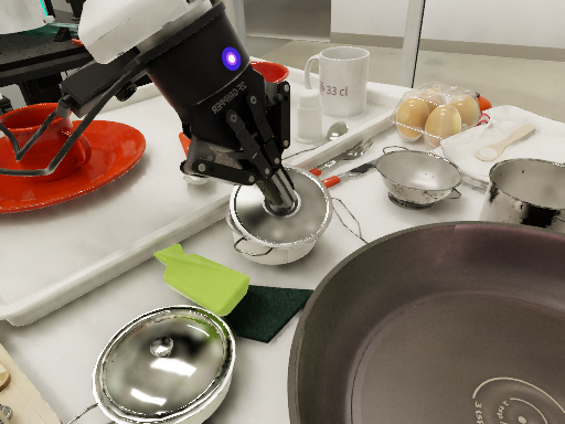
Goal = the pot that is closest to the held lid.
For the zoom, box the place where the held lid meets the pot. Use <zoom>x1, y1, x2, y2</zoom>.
<zoom>170, 90, 400, 320</zoom>
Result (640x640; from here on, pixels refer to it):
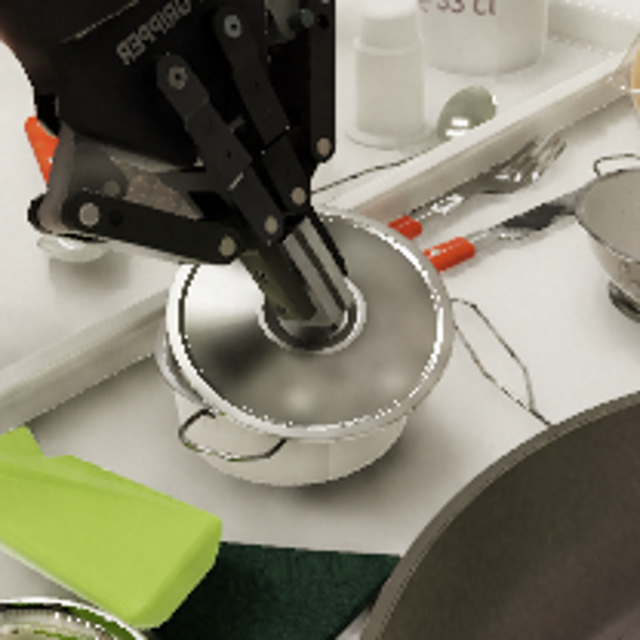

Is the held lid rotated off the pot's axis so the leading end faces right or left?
Left

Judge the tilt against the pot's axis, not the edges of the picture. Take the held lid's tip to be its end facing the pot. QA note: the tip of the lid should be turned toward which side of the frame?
Right

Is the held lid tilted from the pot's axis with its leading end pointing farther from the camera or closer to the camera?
Farther

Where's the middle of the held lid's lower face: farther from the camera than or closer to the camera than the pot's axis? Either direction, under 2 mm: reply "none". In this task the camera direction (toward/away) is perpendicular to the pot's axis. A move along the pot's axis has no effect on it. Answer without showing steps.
Closer

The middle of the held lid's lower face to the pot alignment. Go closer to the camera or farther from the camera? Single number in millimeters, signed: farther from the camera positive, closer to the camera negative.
15.5
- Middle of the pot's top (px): x=289, y=335
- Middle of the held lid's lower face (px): x=310, y=317
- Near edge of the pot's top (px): x=293, y=422
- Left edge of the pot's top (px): x=153, y=343
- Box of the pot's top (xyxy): [153, 264, 425, 421]
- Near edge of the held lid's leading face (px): x=314, y=443
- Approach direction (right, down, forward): [0.04, 0.82, 0.58]
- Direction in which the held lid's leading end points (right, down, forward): [-0.06, 0.56, 0.82]
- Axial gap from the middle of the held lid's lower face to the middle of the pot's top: 17.9 mm
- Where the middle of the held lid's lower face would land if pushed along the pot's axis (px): x=313, y=358
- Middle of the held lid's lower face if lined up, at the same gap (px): x=287, y=294
